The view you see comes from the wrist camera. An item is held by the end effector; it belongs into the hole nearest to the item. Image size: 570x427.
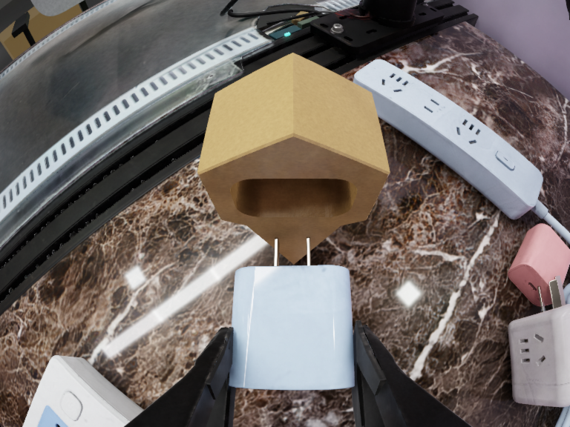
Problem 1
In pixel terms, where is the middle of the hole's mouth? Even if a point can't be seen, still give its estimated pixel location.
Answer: [293, 200]
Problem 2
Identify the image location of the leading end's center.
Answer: [292, 239]
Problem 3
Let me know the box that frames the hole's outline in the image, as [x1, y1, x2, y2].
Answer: [230, 178, 357, 217]
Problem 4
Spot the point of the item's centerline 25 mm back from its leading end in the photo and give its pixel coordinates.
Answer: [292, 299]
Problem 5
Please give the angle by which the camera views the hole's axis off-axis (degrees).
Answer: 62
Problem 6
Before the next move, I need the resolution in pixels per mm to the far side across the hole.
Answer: 1.3
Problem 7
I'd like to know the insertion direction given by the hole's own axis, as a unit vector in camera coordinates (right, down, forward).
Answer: [0.01, -0.90, 0.44]
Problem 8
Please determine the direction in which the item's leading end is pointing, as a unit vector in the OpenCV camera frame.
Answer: [0.01, -0.87, 0.49]
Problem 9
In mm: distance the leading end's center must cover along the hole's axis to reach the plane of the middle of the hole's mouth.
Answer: 7.0 mm
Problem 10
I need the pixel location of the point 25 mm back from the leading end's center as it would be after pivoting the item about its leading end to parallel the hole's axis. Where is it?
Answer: [292, 300]
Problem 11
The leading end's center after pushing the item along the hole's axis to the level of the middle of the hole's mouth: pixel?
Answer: [292, 223]
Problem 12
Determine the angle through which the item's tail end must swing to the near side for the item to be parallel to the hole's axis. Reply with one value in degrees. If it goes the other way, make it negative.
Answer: -4
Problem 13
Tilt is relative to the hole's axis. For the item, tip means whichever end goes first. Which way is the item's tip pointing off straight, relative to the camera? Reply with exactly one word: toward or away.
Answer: away
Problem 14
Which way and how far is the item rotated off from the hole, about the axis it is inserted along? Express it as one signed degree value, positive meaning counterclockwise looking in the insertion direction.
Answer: +3°
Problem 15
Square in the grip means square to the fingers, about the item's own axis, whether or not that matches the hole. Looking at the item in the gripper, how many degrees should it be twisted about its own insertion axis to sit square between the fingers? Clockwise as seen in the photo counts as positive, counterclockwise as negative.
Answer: 4°
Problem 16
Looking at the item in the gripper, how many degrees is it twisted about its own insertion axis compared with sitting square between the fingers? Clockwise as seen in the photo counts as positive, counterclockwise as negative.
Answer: -4°
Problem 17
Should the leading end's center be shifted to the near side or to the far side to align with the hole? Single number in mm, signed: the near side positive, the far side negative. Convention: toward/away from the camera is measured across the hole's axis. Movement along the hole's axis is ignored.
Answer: 20.6
